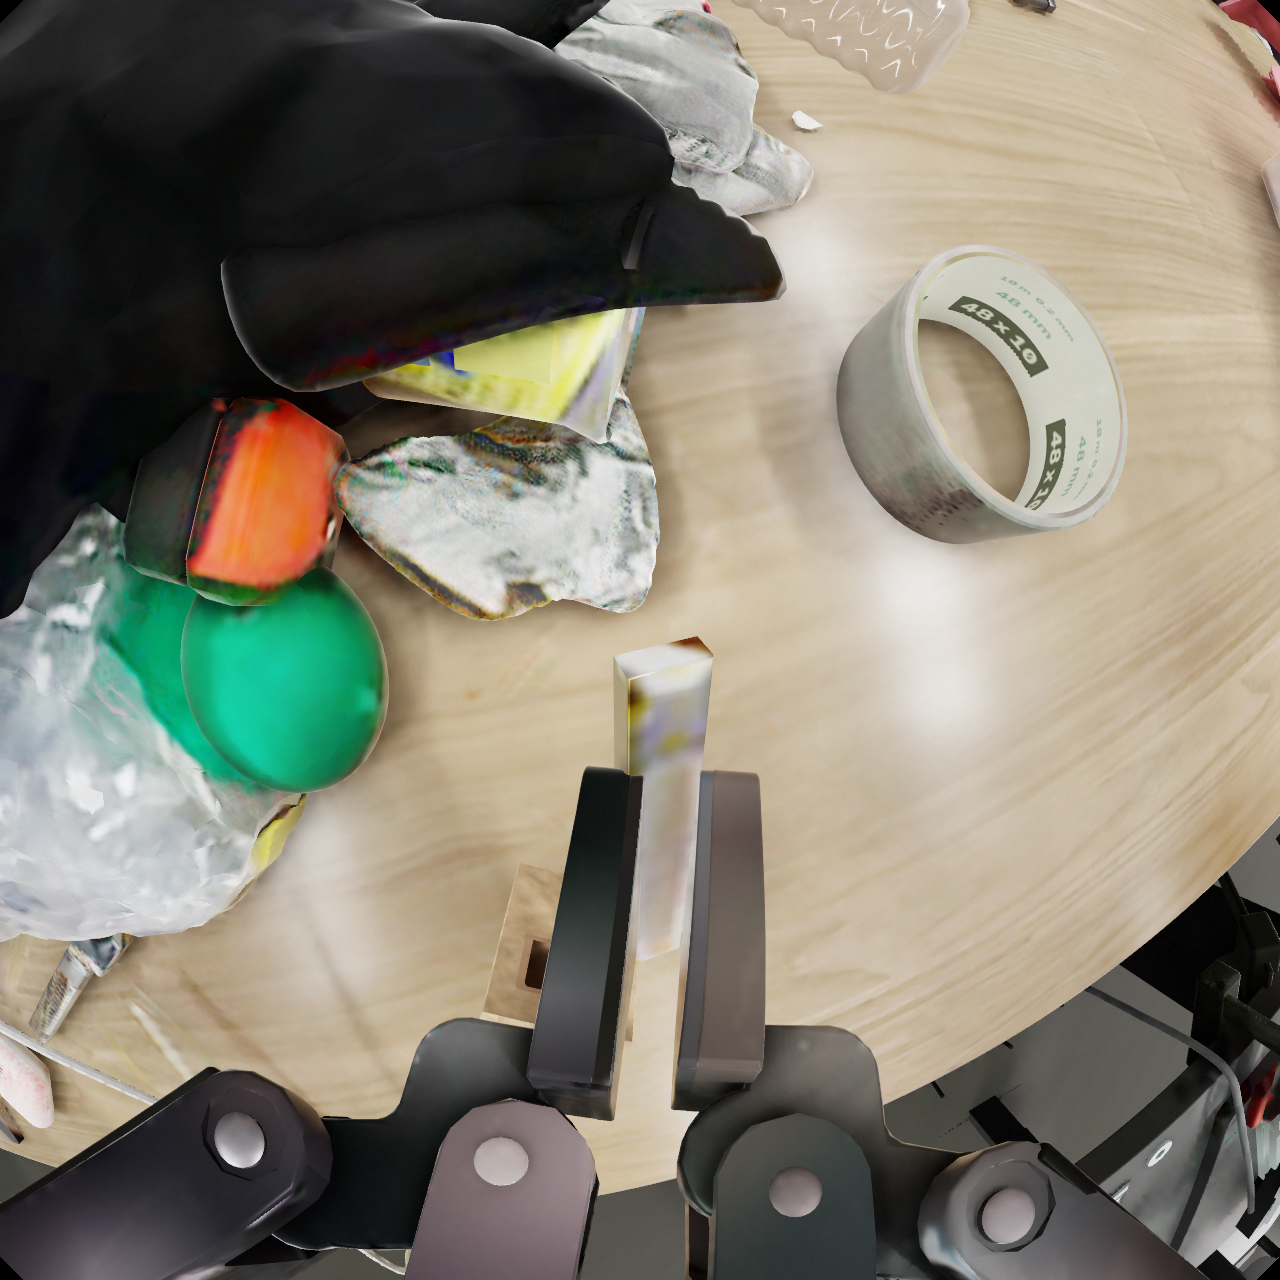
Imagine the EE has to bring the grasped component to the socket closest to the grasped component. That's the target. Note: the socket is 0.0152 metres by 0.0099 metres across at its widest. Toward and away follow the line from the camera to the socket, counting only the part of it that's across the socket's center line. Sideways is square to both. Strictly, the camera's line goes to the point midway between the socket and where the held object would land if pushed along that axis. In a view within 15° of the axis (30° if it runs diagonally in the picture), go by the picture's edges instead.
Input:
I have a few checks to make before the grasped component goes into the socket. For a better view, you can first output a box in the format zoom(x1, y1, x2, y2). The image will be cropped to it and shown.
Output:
zoom(420, 730, 770, 1080)
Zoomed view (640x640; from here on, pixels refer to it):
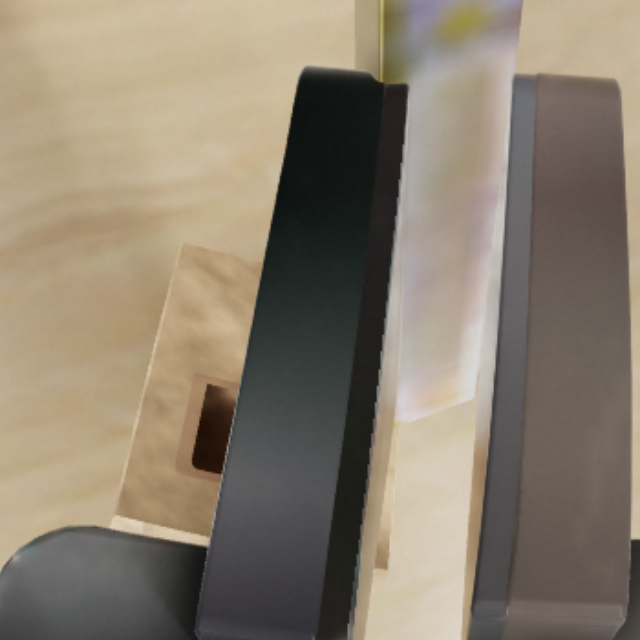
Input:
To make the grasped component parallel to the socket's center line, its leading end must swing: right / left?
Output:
left
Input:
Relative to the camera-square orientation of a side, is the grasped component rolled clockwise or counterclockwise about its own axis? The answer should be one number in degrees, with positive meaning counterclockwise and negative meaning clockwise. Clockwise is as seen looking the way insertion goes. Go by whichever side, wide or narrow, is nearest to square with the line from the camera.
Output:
23
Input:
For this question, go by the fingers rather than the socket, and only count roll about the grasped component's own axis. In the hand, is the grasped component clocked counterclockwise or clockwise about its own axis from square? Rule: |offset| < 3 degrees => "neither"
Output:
counterclockwise
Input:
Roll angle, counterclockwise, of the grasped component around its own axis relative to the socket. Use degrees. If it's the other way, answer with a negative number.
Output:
24
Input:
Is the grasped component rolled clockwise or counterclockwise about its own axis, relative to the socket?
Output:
counterclockwise
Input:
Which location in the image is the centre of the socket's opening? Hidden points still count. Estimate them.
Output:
(275, 441)
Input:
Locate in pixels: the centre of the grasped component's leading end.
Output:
(418, 401)
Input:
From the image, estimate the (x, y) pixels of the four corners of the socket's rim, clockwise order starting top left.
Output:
(207, 383), (355, 415), (346, 499), (189, 467)
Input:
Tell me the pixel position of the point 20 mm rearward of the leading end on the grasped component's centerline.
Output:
(423, 273)
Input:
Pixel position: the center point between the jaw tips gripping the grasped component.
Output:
(441, 146)
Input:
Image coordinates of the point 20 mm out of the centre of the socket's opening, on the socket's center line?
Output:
(318, 340)
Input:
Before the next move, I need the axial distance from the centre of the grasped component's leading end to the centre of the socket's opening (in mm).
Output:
13
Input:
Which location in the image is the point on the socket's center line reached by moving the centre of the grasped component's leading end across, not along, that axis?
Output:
(302, 378)
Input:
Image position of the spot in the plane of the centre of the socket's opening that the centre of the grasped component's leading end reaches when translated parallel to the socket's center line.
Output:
(380, 462)
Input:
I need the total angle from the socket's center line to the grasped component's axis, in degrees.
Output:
15
